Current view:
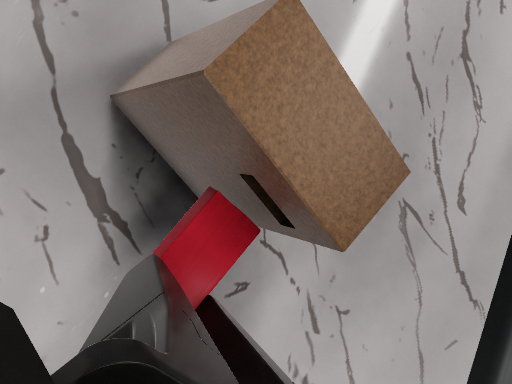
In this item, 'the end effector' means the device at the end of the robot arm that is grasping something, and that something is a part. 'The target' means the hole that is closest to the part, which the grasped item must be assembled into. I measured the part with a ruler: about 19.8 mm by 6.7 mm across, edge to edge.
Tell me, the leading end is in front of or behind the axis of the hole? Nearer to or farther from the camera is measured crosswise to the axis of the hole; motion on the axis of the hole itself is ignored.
behind
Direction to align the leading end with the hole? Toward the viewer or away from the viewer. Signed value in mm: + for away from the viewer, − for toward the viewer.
-4.7
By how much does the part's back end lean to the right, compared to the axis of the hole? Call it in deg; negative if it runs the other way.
3
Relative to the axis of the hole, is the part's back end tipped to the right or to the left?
right
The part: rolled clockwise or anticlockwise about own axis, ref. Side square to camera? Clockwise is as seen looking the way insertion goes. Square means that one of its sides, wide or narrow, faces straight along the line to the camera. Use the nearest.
clockwise
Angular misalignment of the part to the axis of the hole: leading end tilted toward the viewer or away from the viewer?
toward
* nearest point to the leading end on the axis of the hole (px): [252, 217]
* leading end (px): [236, 207]
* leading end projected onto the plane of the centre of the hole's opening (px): [250, 192]
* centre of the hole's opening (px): [267, 201]
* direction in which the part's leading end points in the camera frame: [0.63, -0.76, 0.12]
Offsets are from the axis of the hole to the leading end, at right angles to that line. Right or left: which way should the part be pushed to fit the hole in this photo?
It should be pushed to the right.
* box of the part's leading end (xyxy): [209, 184, 262, 230]
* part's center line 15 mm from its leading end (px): [203, 247]
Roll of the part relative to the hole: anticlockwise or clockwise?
clockwise
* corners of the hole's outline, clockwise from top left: [238, 173], [252, 175], [296, 229], [280, 224]
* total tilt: 10 deg
